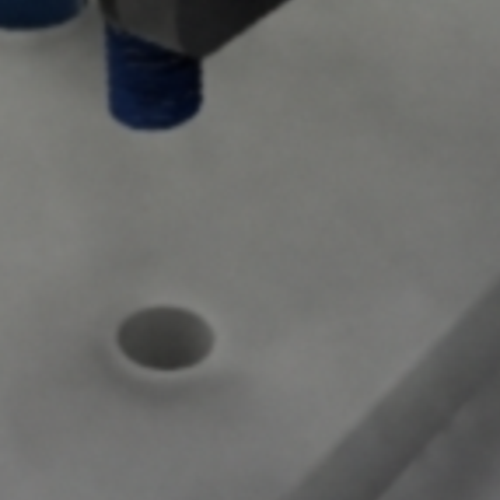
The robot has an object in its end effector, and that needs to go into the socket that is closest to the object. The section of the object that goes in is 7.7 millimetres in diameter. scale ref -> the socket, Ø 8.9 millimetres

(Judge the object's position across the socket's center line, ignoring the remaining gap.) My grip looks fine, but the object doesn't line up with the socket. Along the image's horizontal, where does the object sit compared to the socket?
To the left of it.
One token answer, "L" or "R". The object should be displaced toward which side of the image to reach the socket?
R
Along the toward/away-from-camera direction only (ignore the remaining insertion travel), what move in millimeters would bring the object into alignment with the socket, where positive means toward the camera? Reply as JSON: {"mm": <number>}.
{"mm": -5.4}
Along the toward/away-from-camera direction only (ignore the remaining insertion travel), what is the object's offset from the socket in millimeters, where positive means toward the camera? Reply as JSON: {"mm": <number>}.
{"mm": 5.4}
